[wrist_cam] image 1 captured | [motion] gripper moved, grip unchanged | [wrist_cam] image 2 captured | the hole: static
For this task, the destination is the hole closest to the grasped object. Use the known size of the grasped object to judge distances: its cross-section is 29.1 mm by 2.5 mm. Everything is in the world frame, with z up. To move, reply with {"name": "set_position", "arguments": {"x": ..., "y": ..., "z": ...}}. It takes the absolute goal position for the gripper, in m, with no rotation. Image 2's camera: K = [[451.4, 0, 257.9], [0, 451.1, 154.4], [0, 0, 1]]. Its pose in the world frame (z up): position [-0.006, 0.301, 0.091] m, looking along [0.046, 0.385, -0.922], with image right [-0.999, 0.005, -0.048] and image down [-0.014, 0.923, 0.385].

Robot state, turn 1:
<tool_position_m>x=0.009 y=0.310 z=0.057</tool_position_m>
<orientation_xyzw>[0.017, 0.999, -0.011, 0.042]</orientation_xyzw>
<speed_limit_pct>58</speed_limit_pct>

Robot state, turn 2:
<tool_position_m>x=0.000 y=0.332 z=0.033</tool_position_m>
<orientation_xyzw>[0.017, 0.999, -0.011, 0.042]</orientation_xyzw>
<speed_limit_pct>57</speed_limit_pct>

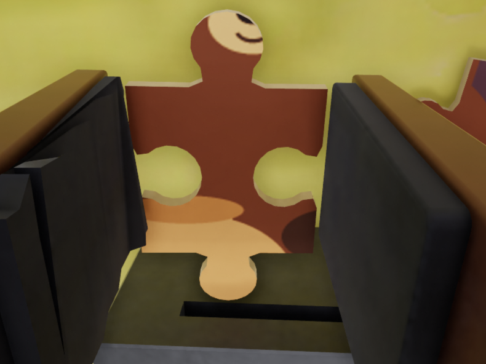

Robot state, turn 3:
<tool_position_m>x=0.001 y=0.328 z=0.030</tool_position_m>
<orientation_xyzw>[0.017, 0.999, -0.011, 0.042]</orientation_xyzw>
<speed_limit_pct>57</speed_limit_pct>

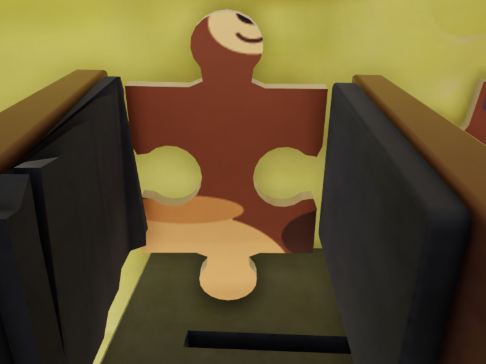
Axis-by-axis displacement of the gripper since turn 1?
x=-0.008 y=0.018 z=-0.027

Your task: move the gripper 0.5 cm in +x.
{"name": "set_position", "arguments": {"x": 0.006, "y": 0.328, "z": 0.030}}

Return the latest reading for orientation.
[0.017, 0.999, -0.011, 0.042]
